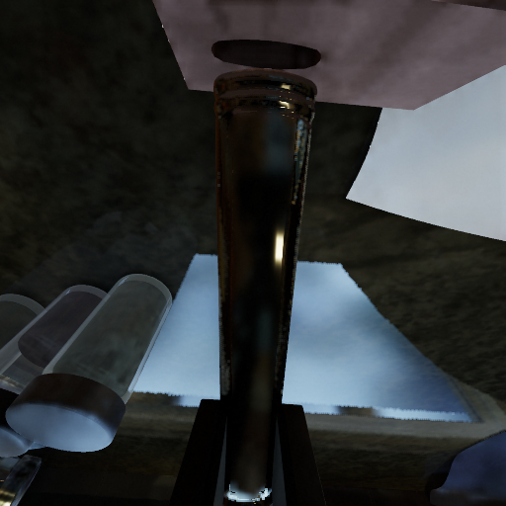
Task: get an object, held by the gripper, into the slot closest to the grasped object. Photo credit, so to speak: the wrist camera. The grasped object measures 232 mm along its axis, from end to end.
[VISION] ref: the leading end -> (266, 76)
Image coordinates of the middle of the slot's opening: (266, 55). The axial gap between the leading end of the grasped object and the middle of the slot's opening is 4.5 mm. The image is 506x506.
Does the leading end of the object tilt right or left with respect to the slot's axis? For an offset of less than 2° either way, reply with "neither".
neither

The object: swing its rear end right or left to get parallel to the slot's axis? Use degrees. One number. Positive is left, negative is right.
1

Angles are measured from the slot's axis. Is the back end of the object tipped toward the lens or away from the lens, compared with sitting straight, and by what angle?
Toward the lens, 4°

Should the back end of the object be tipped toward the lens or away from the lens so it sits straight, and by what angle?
Away from the lens, 4°

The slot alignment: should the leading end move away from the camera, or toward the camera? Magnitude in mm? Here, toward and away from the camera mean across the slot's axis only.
away, 2 mm

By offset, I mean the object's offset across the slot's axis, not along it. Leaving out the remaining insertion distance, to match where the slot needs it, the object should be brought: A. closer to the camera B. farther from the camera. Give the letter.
B
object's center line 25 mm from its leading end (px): (260, 200)
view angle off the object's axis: 62°
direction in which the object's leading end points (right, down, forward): [0.04, -0.99, -0.14]
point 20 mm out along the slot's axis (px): (260, 157)
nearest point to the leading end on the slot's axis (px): (265, 80)
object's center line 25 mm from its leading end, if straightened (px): (259, 200)
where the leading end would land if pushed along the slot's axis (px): (267, 50)
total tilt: 4°
